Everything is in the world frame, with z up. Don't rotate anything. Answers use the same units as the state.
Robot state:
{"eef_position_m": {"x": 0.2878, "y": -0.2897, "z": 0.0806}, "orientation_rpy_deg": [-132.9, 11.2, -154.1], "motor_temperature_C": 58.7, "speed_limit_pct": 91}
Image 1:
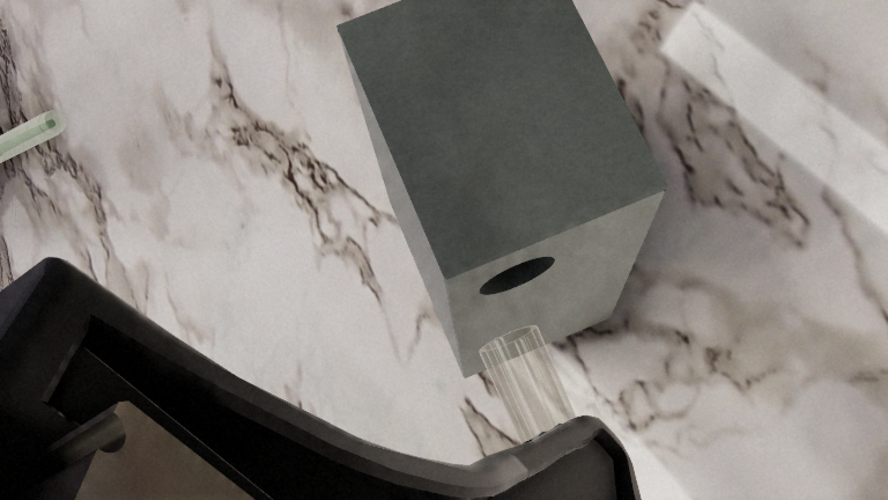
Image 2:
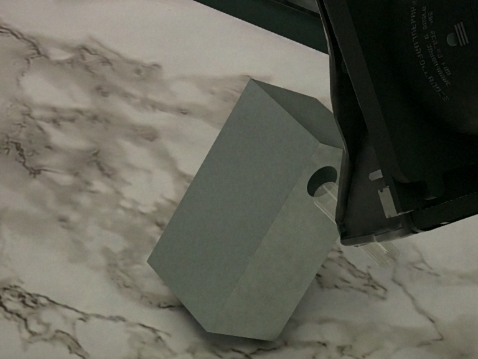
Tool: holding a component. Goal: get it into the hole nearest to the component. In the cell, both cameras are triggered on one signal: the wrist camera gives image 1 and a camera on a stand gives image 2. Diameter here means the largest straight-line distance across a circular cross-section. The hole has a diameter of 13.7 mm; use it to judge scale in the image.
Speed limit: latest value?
91%
